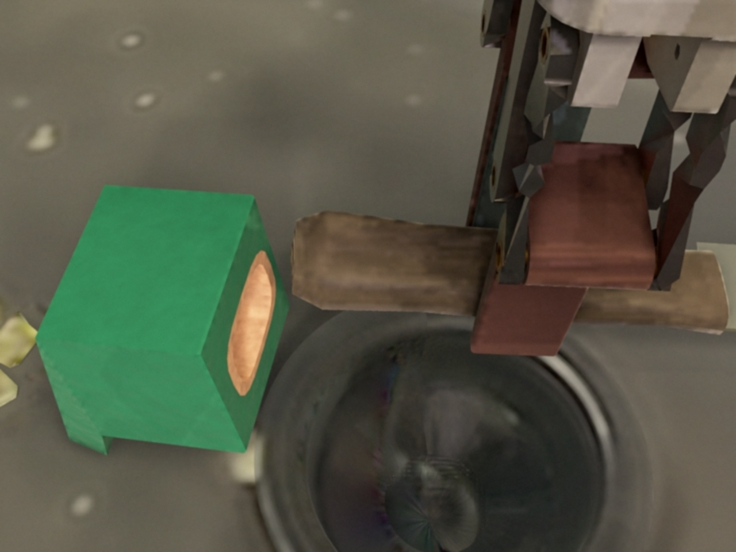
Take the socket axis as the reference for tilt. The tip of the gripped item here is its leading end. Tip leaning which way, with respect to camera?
Toward the camera.
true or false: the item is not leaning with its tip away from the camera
true
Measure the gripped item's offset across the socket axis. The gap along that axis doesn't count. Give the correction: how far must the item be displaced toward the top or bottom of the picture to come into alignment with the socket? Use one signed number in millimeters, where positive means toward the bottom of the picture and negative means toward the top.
+16.9 mm
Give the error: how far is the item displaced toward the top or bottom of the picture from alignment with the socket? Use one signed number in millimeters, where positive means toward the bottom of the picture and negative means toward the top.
-16.9 mm
